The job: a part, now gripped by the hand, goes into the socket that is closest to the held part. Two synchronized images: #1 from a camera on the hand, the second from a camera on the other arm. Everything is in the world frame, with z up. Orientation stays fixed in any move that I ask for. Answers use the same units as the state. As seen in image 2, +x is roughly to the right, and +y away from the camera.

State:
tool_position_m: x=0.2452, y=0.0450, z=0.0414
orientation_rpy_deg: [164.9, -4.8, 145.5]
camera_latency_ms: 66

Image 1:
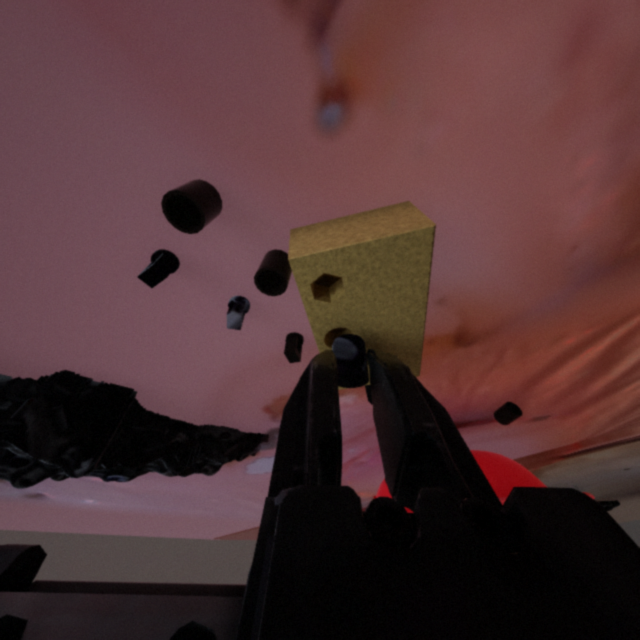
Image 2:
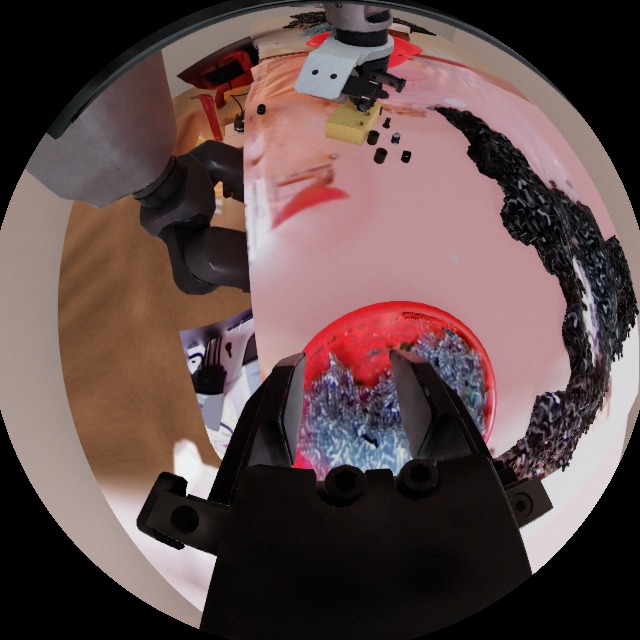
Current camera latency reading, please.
66 ms

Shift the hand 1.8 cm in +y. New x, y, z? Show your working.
Now at x=0.2452, y=0.0450, z=0.0414
Move by x=0.0000, y=0.0180, z=0.0000
x: 0.2452 + 0.0000 = 0.2452
y: 0.0450 + 0.0180 = 0.0630
z: 0.0414 + 0.0000 = 0.0414
So: x=0.2452, y=0.0630, z=0.0414
